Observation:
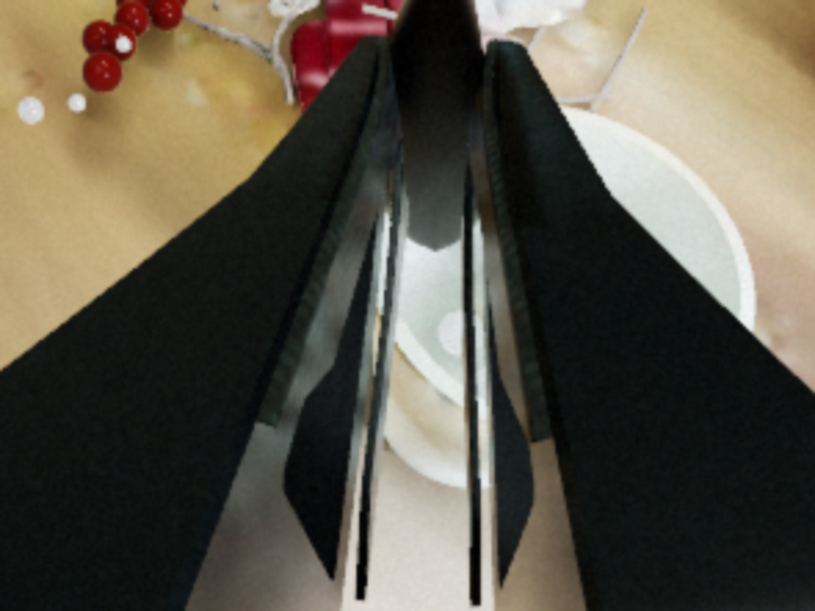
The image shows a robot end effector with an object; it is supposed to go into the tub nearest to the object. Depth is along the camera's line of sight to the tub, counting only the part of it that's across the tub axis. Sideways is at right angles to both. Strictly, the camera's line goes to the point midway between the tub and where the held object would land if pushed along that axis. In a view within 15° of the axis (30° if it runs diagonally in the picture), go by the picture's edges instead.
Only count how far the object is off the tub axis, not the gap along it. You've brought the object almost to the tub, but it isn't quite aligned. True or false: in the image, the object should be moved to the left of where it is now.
False
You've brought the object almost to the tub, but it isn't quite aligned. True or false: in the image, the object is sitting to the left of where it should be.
True
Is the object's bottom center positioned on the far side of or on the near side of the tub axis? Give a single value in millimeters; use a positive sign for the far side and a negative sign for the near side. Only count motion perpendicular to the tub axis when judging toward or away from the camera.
-11.8
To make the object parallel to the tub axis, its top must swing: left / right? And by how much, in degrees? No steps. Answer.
6 deg right
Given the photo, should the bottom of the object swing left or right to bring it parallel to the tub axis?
left
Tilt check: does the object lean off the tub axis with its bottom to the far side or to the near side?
far side
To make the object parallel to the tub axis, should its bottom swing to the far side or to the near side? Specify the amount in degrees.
16 deg to the near side
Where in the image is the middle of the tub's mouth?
[570, 254]
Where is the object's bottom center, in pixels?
[434, 236]
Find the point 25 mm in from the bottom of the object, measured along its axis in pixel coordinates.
[434, 173]
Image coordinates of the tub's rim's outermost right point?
[737, 329]
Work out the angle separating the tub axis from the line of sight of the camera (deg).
38
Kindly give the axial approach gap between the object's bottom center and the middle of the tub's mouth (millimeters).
2.8
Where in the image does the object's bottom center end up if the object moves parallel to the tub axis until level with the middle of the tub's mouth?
[431, 244]
